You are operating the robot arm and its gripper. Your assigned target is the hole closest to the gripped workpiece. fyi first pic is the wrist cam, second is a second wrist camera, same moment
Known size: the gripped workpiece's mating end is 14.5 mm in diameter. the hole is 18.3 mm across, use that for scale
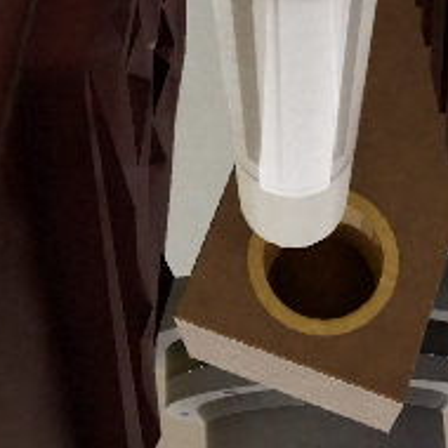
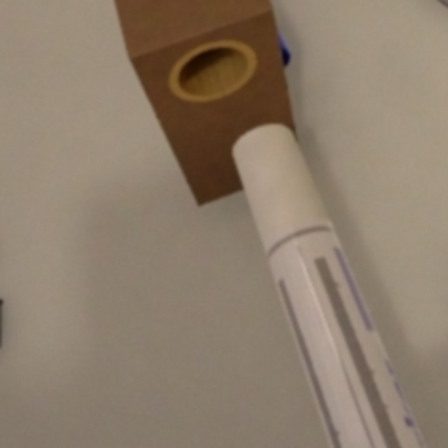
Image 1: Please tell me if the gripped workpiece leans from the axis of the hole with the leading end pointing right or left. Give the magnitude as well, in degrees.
0°
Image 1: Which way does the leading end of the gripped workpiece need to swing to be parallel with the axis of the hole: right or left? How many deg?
0°
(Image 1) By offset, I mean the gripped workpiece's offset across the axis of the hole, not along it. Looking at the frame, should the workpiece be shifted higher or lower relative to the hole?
Lower
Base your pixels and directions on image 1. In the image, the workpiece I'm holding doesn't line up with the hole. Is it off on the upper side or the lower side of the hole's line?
upper
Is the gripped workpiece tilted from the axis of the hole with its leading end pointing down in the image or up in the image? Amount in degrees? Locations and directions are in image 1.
up, 1°
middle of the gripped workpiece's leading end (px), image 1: (293, 195)
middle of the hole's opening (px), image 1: (323, 258)
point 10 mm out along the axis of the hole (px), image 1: (324, 240)
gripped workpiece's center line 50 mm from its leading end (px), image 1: (294, 46)
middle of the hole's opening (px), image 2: (213, 72)
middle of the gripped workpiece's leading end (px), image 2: (261, 142)
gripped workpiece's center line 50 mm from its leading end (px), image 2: (348, 371)
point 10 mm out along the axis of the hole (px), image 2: (224, 103)
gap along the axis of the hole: 23 mm
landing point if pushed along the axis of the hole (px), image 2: (233, 67)
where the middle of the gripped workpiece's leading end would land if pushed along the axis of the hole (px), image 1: (293, 241)
